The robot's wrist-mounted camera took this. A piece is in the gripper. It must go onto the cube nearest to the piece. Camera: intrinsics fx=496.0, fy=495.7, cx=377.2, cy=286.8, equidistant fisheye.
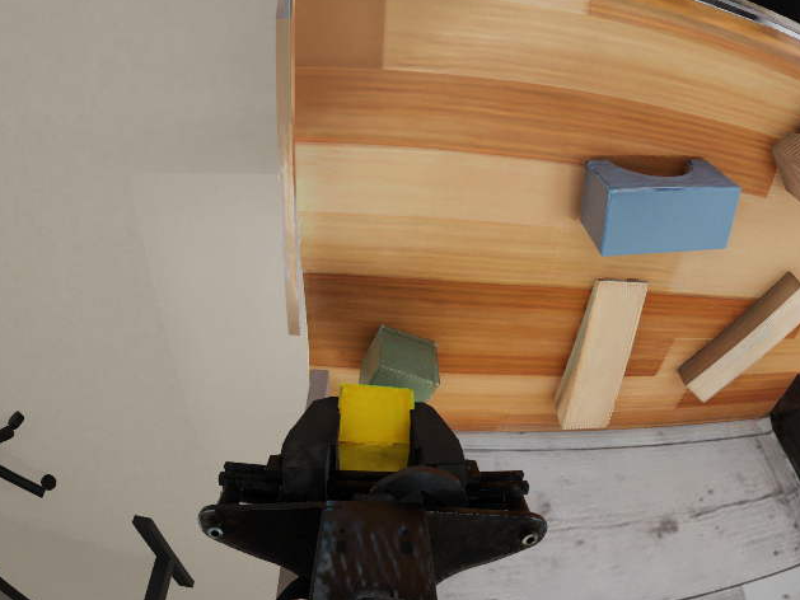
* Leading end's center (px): (373, 407)
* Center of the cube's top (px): (397, 395)
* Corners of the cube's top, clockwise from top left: (379, 365), (441, 384), (413, 422), (355, 405)
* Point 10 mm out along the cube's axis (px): (397, 412)
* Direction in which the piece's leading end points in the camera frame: [0.01, -0.59, 0.81]
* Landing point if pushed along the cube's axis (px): (374, 370)
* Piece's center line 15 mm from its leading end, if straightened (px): (371, 437)
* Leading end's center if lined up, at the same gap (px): (397, 432)
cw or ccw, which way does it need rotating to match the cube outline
cw
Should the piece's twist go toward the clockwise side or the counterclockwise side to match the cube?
clockwise
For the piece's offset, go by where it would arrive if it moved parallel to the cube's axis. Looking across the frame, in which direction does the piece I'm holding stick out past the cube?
To the left.
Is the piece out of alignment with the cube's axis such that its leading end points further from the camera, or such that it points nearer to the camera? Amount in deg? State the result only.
0 deg
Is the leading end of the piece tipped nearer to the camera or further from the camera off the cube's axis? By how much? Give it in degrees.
0 deg
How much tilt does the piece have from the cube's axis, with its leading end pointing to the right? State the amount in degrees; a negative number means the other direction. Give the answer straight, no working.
-1
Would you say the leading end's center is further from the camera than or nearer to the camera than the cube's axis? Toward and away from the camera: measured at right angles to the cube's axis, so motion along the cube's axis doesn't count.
Nearer
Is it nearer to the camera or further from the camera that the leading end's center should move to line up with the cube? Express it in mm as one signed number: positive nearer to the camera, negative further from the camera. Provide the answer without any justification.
-16.4
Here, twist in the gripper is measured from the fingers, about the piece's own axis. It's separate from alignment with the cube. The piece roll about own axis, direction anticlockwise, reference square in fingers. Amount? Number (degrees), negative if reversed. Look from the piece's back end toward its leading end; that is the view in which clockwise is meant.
-5
